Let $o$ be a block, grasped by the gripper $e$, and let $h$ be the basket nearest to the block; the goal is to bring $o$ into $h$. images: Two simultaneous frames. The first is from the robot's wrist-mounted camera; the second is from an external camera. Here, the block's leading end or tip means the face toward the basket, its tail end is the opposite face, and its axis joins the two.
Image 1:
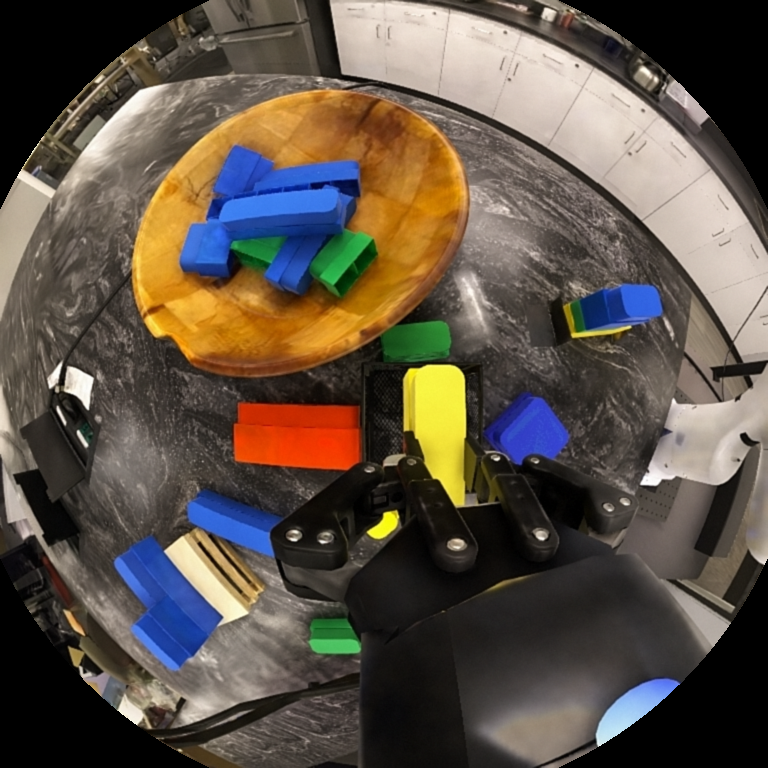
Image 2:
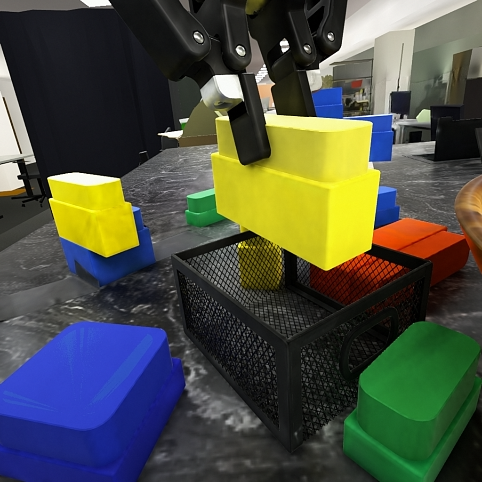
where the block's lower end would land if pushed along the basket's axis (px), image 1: [422, 438]
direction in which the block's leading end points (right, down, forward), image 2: [0.07, 0.89, 0.45]
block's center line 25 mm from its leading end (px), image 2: [281, 185]
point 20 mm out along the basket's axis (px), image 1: [427, 433]
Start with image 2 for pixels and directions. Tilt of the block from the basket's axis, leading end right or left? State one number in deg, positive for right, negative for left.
-1.1
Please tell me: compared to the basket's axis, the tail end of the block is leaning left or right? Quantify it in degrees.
1.1° right
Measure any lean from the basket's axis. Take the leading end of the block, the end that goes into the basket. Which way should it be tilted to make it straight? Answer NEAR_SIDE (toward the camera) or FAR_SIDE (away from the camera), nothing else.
NEAR_SIDE
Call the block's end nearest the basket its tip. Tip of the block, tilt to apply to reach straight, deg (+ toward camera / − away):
4.6°
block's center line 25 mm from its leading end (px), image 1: [430, 443]
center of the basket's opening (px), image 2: [288, 258]
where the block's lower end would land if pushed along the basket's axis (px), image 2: [283, 254]
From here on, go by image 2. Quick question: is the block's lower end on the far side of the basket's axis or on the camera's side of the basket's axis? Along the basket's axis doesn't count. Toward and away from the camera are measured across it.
far side
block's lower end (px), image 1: [424, 441]
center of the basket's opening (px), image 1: [423, 430]
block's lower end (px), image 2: [282, 227]
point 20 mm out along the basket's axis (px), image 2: [287, 225]
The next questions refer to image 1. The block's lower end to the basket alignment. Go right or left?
right
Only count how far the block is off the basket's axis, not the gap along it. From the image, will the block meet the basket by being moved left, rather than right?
No
